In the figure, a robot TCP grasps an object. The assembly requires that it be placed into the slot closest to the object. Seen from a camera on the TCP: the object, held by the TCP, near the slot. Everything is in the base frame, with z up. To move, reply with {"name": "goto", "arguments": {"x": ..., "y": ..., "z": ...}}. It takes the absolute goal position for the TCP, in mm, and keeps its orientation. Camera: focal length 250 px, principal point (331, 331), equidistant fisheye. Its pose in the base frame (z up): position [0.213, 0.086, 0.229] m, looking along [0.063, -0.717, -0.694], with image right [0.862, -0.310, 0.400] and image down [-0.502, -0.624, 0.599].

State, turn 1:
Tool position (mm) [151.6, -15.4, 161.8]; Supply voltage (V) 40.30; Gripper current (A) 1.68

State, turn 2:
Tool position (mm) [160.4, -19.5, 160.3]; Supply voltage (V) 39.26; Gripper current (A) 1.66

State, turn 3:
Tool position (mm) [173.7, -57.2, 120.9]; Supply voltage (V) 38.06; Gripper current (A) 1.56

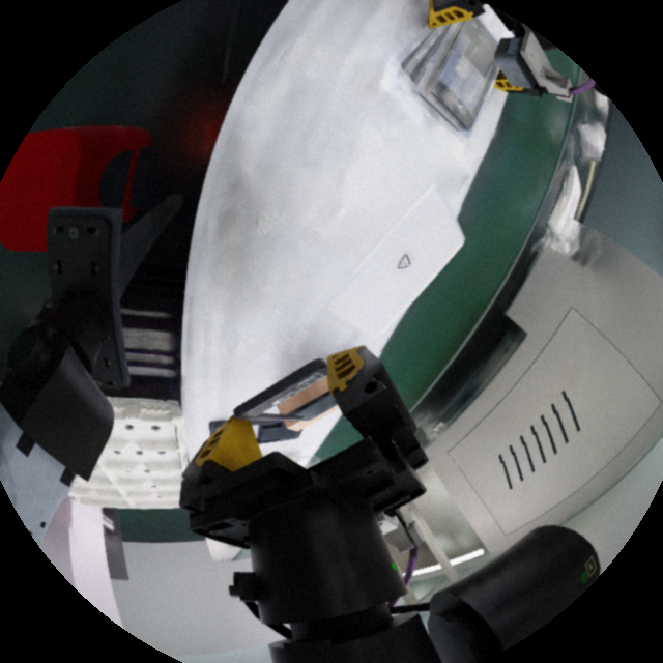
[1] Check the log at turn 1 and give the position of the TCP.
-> [151.6, -15.4, 161.8]
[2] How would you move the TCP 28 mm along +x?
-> {"name": "goto", "arguments": {"x": 201.7, "y": -57.2, "z": 120.9}}
